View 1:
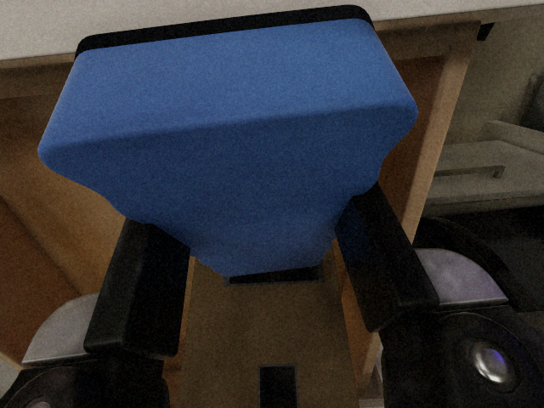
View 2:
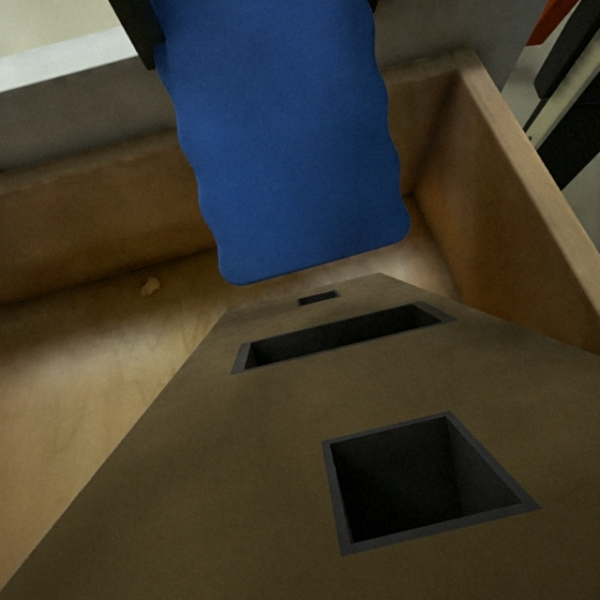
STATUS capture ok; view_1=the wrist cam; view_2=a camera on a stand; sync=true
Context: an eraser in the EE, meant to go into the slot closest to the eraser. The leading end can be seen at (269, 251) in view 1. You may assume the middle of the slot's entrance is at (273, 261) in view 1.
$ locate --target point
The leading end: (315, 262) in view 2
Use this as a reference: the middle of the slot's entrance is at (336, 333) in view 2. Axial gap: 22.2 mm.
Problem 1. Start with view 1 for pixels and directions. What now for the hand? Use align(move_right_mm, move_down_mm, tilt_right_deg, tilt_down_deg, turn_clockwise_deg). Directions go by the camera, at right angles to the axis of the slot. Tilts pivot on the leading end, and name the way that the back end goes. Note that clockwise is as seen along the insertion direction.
align(1.5, -0.4, 1, -3, 4)
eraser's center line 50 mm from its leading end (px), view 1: (260, 216)
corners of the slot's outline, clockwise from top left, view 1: (230, 243), (314, 240), (319, 280), (228, 283)
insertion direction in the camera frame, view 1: [0.03, 0.48, 0.88]
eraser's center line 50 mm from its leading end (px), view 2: (268, 75)
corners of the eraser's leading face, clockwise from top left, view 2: (236, 279), (380, 239), (409, 242), (232, 291)
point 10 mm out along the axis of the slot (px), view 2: (329, 301)
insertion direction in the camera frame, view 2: [0.23, 0.96, 0.18]
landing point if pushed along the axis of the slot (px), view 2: (332, 334)
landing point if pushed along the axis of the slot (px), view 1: (270, 261)
